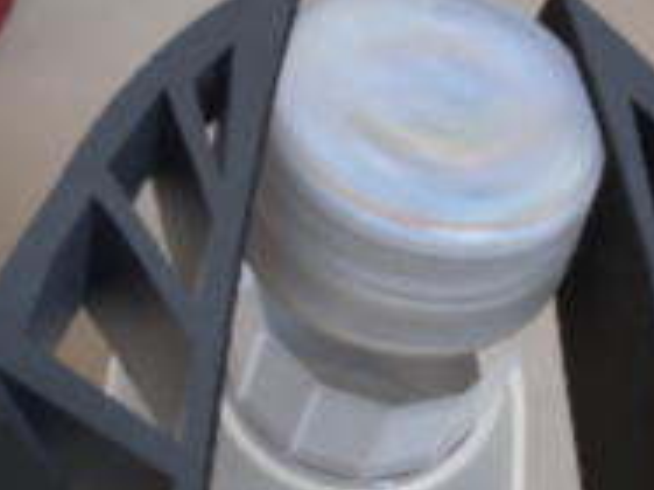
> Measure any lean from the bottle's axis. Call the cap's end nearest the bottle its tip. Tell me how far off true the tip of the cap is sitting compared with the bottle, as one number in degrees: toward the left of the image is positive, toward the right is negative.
-2°
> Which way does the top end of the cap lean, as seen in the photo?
Left
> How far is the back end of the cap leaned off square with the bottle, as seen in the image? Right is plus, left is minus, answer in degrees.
-2°
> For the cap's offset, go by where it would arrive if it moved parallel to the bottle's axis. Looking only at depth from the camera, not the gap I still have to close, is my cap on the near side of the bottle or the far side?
It's on the far side.
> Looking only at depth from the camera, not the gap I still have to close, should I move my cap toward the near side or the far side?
Toward the near side.
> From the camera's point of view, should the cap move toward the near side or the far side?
Toward the near side.
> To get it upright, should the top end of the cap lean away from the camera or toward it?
toward
